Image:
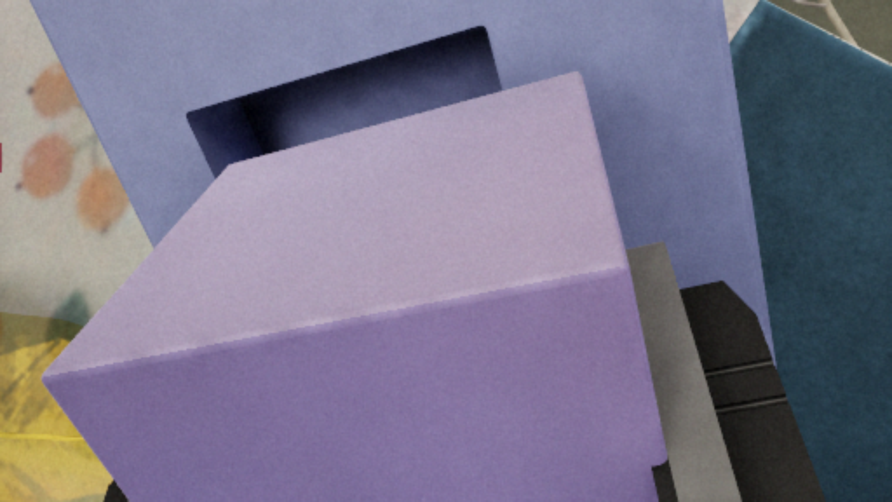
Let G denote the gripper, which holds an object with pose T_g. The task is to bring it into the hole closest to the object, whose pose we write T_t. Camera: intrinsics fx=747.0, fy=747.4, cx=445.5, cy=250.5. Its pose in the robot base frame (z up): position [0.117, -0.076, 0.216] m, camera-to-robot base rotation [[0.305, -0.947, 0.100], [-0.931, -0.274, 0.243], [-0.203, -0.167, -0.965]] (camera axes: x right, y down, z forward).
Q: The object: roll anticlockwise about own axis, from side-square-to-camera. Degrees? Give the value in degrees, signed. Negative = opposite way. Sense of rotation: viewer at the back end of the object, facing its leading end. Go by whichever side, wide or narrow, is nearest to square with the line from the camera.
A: 25

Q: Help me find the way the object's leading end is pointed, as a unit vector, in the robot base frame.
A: [0.58, 0.27, -0.77]

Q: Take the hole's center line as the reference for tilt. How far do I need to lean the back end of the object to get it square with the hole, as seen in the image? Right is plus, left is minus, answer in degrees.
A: -2°

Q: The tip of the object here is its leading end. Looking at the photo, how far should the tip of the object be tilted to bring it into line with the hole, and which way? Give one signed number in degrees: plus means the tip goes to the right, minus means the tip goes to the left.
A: 2°

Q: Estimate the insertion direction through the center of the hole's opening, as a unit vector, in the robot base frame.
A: [0.52, 0.25, -0.82]

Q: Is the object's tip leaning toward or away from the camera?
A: It's leaning toward the camera.
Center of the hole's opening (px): (379, 214)
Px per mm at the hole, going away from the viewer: 5.1
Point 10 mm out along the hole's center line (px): (369, 237)
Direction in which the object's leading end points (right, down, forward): [0.08, -0.49, 0.87]
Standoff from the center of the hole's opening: 18.4 mm
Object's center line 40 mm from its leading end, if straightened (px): (414, 440)
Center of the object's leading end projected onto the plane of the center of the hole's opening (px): (456, 225)
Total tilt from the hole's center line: 4°
